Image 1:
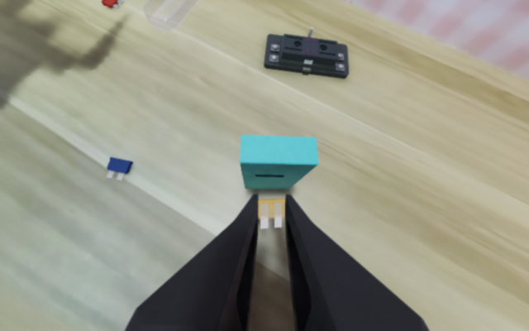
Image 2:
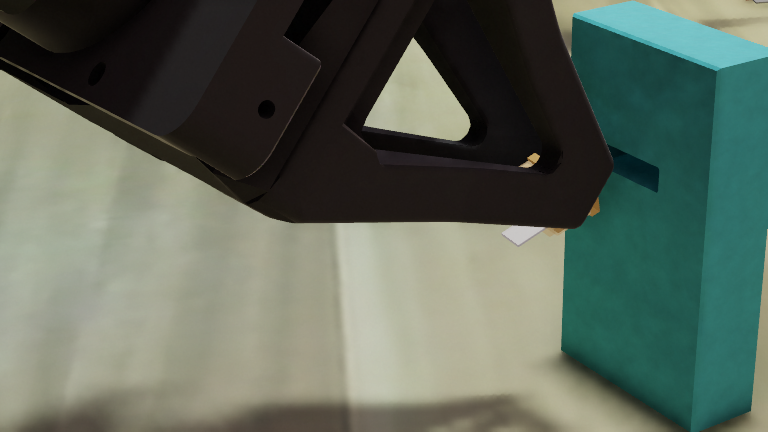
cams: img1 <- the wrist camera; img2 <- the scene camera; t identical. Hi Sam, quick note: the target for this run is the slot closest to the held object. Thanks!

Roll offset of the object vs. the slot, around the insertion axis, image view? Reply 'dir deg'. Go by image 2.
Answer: cw 9
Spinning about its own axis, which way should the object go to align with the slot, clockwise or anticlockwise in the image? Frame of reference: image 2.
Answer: It should go anticlockwise.
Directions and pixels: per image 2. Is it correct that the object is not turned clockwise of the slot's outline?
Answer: No
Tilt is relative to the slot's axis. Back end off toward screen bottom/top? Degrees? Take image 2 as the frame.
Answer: Toward screen bottom, 16°
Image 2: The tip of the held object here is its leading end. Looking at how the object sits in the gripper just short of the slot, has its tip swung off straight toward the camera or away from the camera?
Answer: Its tip has swung 7° toward the camera.
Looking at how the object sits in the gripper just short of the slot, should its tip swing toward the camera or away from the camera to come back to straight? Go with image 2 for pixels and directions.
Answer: Its tip should swing 7° away from the camera.
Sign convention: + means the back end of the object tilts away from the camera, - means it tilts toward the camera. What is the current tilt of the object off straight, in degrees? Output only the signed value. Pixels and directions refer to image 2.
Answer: +7
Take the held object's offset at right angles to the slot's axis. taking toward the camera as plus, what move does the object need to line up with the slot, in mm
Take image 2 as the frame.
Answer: -1.0 mm
